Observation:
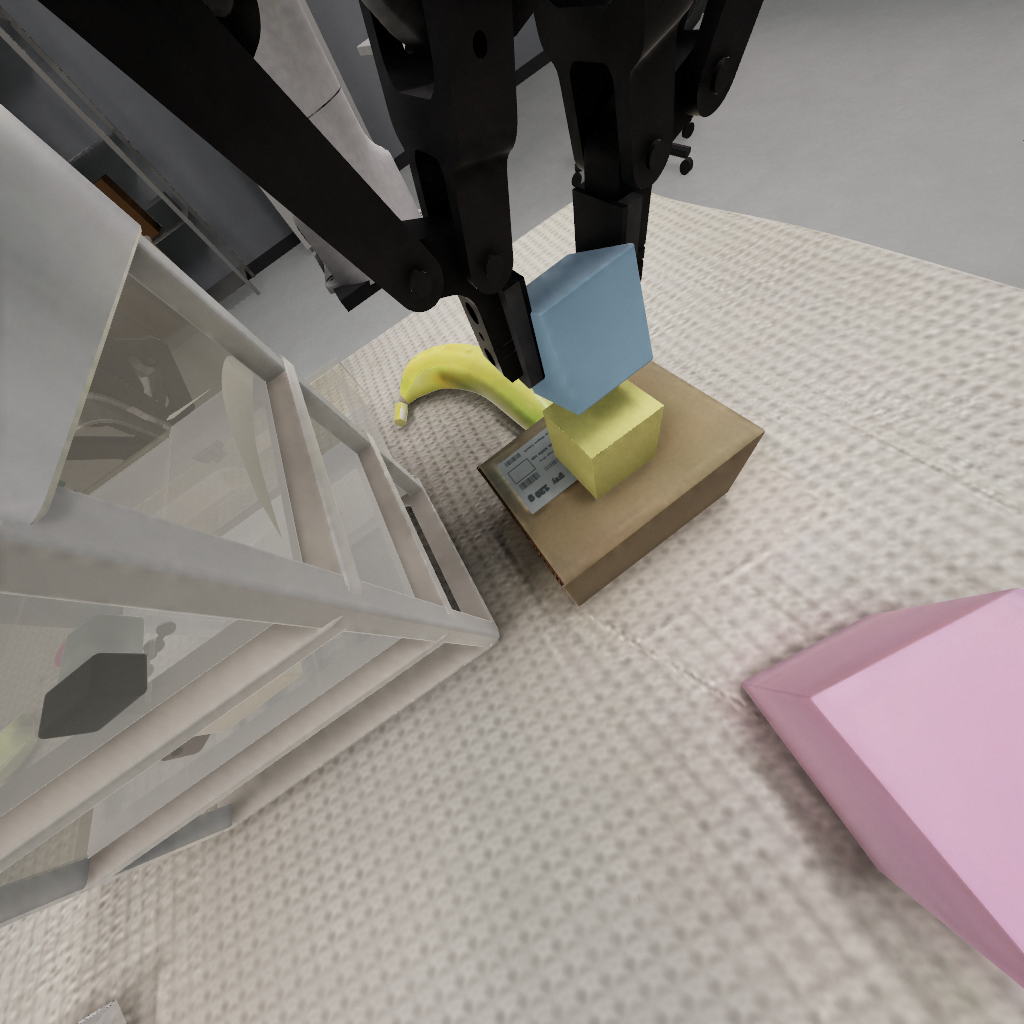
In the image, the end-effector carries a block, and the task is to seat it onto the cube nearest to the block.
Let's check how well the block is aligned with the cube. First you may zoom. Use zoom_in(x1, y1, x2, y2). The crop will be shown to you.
zoom_in(480, 290, 740, 550)
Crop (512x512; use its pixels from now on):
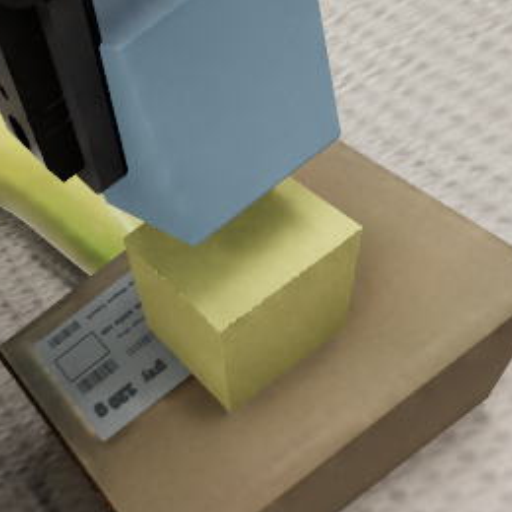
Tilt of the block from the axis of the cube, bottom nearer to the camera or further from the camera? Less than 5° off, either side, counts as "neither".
nearer
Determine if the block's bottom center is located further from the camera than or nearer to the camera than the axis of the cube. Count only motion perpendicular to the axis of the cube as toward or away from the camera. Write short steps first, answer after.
Bottom at (213, 173), cube at (233, 232)
Gap along the axis ≈ 12.5 mm
Pushed straight on, it lands at (218, 218)
Its miss has a component of 16.8 px further from the camera
Scale that way ≈ 3.61 px/mm
Offset = 16.8 / 3.61 = 4.7 mm
Final answer: further
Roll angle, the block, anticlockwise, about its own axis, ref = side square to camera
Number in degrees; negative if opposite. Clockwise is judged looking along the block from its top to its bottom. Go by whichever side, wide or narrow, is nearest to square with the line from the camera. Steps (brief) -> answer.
Across its bottom, its midline runs from (146, 224) to (279, 123)
Square to the camera, that would run from (134, 209) to (299, 134)
So it's rolled about 28° anticlockwise
Final answer: 28
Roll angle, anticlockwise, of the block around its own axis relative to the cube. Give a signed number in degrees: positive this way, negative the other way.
1
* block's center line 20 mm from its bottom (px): (180, 74)
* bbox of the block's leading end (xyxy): [106, 112, 344, 249]
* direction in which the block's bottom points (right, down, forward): [0.45, 0.61, 0.66]
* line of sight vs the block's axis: 63°
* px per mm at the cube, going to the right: 5.0
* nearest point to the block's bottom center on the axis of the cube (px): (229, 188)
